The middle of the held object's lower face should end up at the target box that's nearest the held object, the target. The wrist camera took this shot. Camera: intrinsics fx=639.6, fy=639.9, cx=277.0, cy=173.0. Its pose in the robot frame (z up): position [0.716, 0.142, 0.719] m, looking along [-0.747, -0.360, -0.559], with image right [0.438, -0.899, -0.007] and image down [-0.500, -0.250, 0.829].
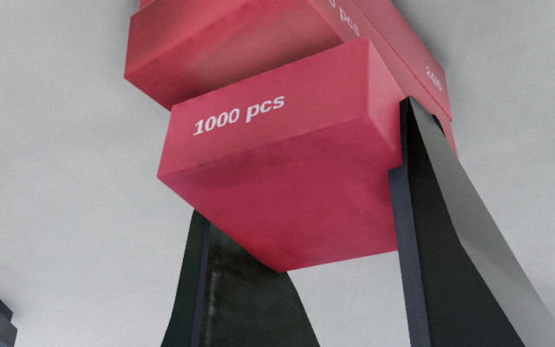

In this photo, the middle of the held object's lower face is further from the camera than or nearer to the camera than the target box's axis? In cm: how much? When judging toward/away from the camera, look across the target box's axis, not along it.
Nearer, 0.87 cm

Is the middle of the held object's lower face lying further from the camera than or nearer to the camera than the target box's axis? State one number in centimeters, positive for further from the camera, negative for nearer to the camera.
-0.87

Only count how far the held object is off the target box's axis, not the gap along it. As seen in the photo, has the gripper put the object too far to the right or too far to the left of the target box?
It has put it too far to the right.

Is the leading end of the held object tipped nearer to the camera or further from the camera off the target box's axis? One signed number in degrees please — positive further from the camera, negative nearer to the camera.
1

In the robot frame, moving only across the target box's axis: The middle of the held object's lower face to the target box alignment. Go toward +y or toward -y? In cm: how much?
-y, 0.32 cm

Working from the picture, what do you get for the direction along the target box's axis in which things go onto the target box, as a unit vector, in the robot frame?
[0.00, 0.00, -1.00]

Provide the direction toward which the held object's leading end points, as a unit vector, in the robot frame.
[0.03, -0.07, -1.00]

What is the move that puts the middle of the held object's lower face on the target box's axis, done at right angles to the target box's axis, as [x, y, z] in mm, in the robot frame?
[-8.1, -3.2, 0.0]

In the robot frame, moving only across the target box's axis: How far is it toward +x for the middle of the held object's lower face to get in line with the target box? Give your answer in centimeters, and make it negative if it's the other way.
-0.81

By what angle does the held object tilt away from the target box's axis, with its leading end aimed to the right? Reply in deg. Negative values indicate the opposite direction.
5

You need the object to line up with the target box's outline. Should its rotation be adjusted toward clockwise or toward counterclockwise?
It should be adjusted toward counterclockwise.

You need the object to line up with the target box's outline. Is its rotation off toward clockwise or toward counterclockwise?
It's off toward clockwise.

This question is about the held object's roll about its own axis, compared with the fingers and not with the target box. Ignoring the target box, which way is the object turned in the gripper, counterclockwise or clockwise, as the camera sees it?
It's turned clockwise in the gripper.

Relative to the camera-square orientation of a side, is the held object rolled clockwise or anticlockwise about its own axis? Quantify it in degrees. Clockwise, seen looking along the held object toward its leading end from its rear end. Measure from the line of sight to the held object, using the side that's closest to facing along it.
Anticlockwise, 30°
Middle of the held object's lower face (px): (315, 137)
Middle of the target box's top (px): (309, 132)
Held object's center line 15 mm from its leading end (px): (311, 203)
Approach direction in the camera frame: [0.01, -0.83, 0.56]
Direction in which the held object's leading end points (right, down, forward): [0.09, -0.82, 0.56]
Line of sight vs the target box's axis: 52°
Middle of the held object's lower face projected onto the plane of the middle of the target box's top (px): (314, 105)
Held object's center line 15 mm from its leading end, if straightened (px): (318, 204)
